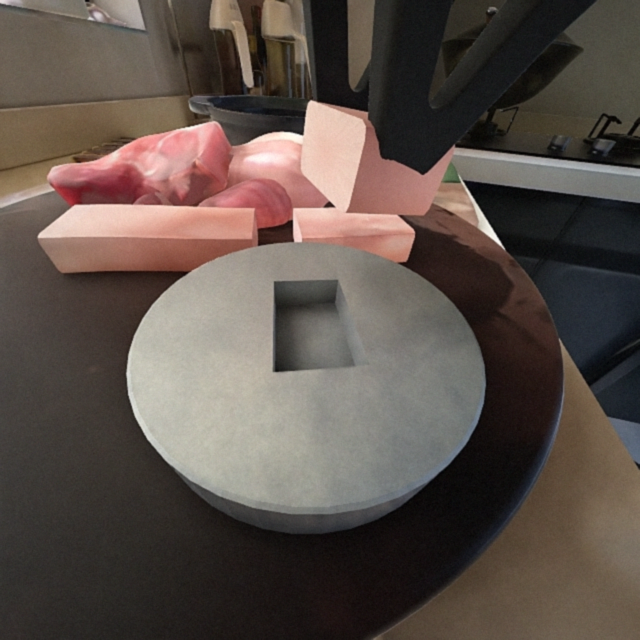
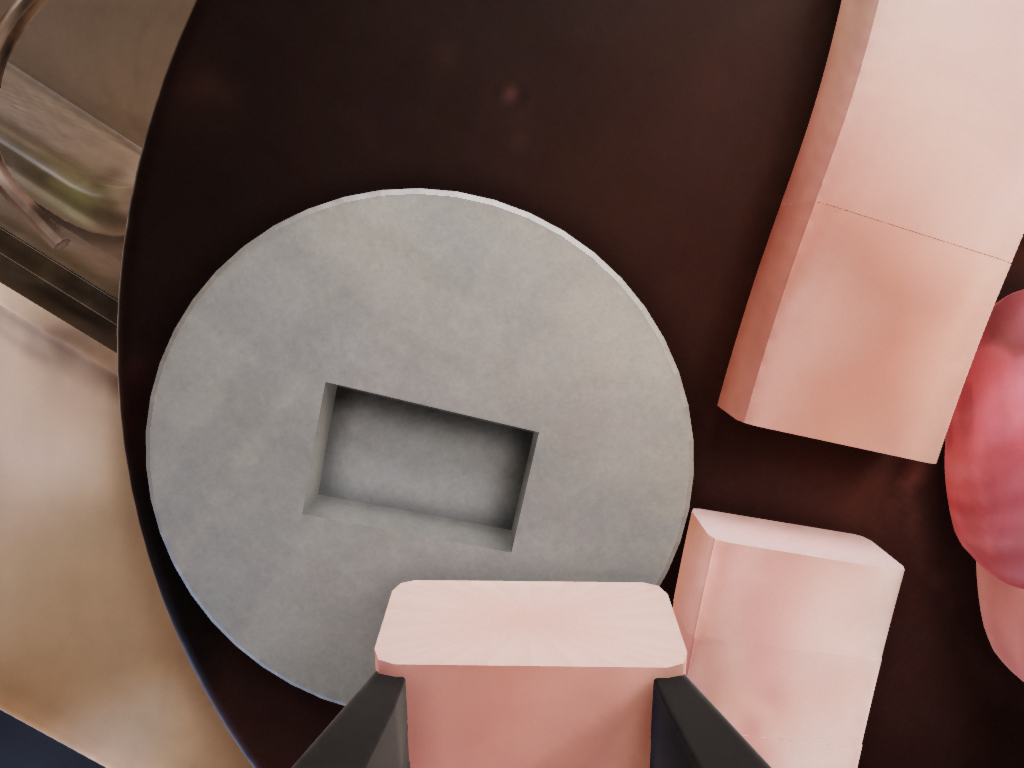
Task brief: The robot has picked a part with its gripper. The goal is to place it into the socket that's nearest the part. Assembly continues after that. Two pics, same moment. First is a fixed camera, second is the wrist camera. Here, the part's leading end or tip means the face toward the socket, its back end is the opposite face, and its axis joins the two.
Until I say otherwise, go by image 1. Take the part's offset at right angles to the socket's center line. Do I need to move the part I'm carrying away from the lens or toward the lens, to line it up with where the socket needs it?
I need to move it toward the lens.
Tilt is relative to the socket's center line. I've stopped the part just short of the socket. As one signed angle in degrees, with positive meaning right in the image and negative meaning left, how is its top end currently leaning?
6°
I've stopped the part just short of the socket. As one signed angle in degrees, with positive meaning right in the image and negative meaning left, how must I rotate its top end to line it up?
-6°
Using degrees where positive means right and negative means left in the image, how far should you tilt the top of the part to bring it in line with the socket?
-6°
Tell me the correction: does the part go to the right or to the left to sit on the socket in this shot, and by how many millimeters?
To the left, 8.6 millimeters
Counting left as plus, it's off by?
-8.6 mm
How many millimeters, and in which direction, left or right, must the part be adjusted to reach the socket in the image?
8.6 mm, left
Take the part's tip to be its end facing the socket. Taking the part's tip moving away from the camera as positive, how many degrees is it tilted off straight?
-2°
